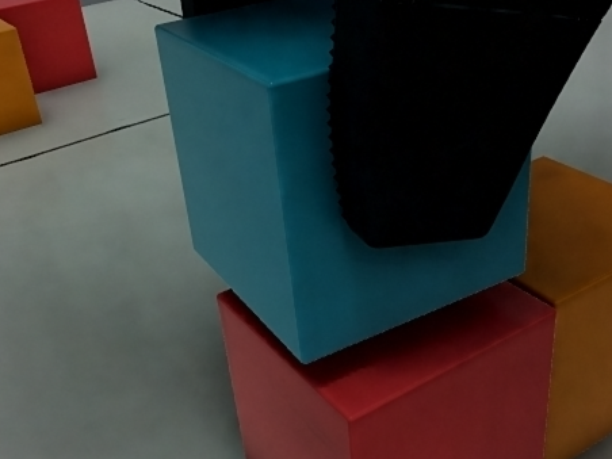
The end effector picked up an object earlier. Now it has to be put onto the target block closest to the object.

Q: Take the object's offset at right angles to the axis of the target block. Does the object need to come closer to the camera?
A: Yes.
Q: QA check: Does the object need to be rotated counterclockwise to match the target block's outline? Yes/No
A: Yes
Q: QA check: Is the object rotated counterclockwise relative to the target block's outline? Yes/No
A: No
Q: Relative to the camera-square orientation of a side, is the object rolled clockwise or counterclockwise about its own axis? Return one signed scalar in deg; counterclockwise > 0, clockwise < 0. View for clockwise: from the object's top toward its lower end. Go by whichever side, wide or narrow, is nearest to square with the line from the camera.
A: 30
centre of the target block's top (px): (379, 300)
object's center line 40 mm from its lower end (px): (332, 18)
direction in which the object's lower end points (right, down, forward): [0.08, 0.87, 0.49]
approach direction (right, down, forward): [0.08, 0.86, 0.51]
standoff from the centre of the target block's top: 4.9 mm
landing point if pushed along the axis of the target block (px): (351, 285)
